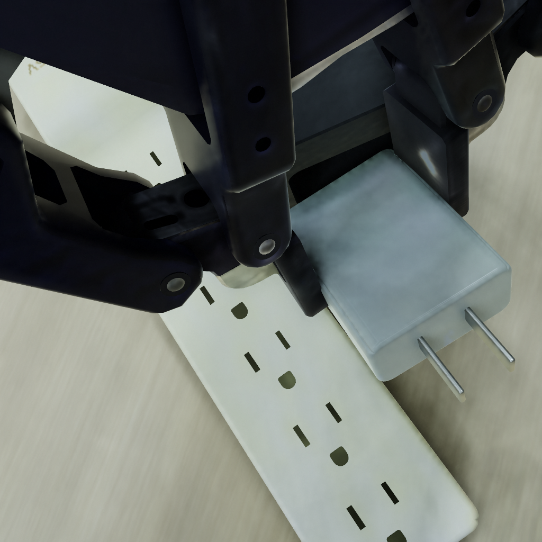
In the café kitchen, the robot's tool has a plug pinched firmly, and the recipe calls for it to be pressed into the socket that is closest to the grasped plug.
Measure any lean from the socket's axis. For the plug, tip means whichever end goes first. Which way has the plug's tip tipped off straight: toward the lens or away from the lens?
Away from the lens, by 17°.
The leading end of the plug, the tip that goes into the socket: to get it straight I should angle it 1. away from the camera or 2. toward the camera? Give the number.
2
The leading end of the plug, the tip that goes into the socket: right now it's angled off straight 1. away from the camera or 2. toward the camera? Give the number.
1
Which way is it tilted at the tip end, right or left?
left
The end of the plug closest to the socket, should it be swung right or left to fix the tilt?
It should be swung right.
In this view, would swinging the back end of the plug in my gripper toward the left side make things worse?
No
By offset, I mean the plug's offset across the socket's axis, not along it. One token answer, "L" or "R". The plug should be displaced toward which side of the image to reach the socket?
R
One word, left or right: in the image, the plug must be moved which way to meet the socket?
right
